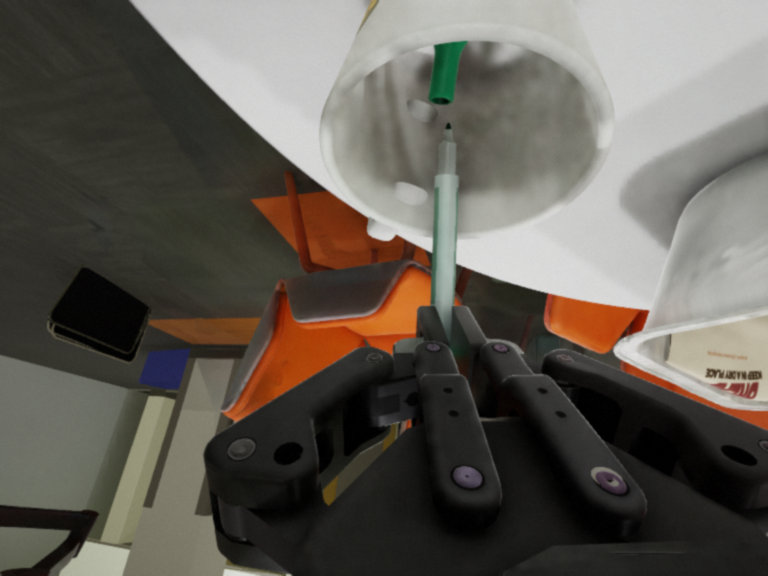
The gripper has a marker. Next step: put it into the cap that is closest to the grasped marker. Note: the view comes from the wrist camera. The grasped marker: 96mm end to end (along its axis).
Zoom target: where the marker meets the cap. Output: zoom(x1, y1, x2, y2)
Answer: zoom(400, 80, 540, 220)
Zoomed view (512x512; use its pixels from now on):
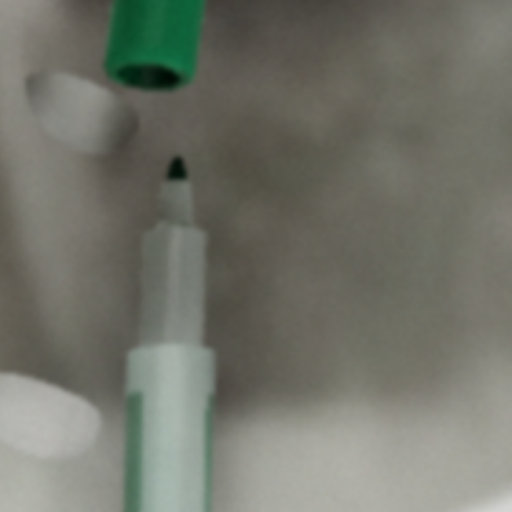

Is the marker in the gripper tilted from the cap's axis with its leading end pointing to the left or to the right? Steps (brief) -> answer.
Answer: Leading end at (177, 156)
30 mm back along its center line: (168, 429)
If it were straight, that would be at (138, 428)
The difference has a component of 29.7 px to the right
At about 8.85 px/mm, that's 29.7 / 8.85 = 3.4 mm
Its tail end leans asin(3.4 / 30) = 7° that way, so its leading end points to the left
Answer: left

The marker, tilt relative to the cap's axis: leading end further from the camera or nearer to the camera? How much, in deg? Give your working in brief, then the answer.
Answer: If it were straight, the marker would be seen about 74° from end-on
It's seen about 73° from end-on
Its tail end leans 74 - 73 = 1° nearer to the camera, so its leading end points further from the camera
Answer: further, 1 degree

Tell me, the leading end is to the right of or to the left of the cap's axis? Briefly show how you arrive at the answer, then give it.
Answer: Leading end at (177, 156), cap at (148, 76)
Gap along the axis ≈ 8.2 mm
Pushed straight in, it lands at (188, 79)
Its miss has a component of 40.0 px to the right
Scale that way ≈ 9.06 px/mm
Offset = 40.0 / 9.06 = 4.4 mm
Answer: right

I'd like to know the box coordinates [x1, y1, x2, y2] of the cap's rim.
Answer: [116, 64, 181, 87]

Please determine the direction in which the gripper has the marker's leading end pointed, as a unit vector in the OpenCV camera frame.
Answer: [0.02, -1.00, -0.09]

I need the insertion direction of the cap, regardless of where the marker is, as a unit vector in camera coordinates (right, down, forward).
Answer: [0.13, -0.98, -0.13]
